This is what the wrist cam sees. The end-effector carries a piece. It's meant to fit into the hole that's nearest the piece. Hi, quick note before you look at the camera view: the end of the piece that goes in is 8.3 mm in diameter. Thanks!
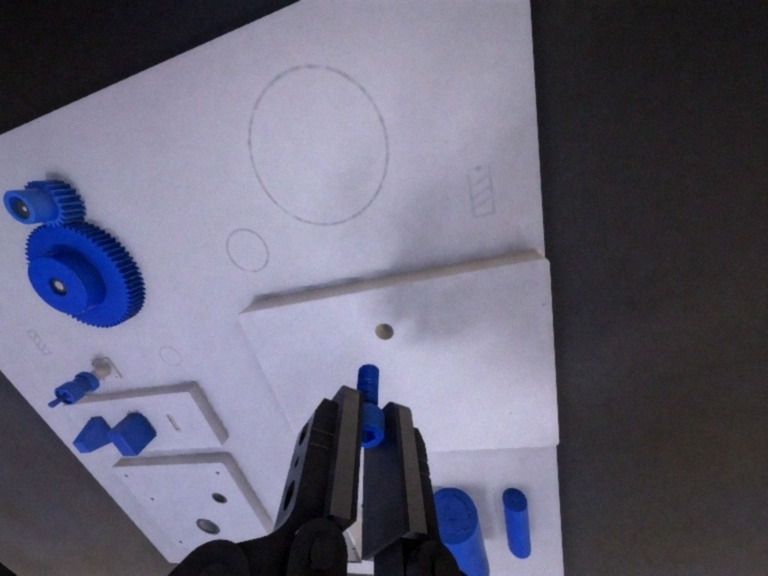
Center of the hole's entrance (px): (384, 331)
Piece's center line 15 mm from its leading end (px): (366, 401)
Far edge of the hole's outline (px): (382, 339)
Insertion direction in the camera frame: [0.15, -0.40, 0.91]
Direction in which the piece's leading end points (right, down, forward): [0.02, -0.52, 0.86]
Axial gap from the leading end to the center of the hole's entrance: 27.2 mm
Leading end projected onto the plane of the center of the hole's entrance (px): (379, 334)
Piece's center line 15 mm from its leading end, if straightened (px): (360, 397)
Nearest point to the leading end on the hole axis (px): (374, 367)
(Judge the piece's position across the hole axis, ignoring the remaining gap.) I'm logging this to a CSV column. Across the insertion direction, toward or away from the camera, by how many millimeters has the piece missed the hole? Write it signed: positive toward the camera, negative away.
-2.1
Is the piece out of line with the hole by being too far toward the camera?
No
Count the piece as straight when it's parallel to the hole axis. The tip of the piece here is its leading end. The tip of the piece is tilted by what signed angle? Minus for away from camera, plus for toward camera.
+6°
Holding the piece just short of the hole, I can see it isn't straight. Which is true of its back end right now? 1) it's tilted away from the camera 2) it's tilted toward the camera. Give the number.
1
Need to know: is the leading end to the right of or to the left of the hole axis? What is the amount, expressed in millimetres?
Left, 1.8 mm
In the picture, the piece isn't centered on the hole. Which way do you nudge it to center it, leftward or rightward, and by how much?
Rightward, 1.8 mm
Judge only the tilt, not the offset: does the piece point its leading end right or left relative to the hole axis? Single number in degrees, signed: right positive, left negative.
-9
